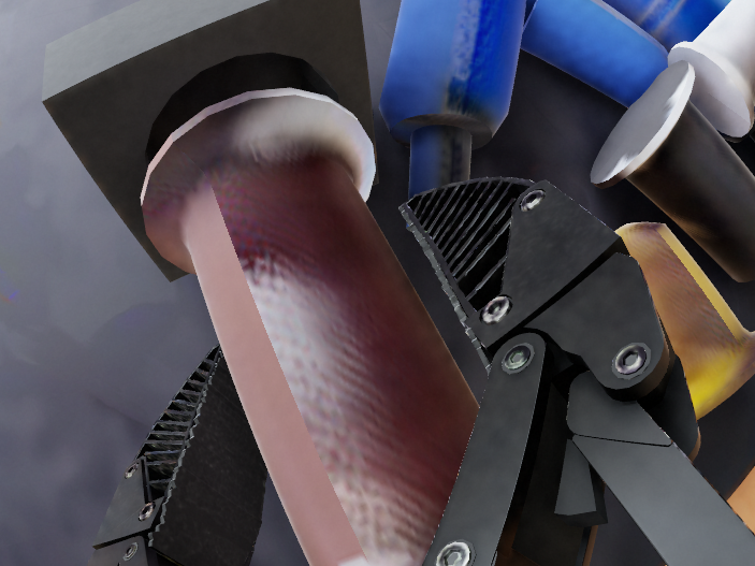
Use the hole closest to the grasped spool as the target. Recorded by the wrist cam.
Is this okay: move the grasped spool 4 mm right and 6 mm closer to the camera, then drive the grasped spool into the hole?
No. That move goes the wrong way. Tilt the grasped spool's tail end 4 degrees right and 3 degrees farther from the camera, pivoting on its leading end. Shift the grasped spool 4 mm right and 6 mm farther from the camera. Then slide it straight in.
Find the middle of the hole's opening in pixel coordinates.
(248, 147)
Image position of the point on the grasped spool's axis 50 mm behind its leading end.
(316, 320)
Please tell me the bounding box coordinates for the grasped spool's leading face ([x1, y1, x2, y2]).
[141, 88, 370, 271]
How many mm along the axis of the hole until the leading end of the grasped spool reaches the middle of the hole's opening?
28 mm
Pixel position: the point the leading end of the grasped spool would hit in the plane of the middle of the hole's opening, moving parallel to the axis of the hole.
(234, 143)
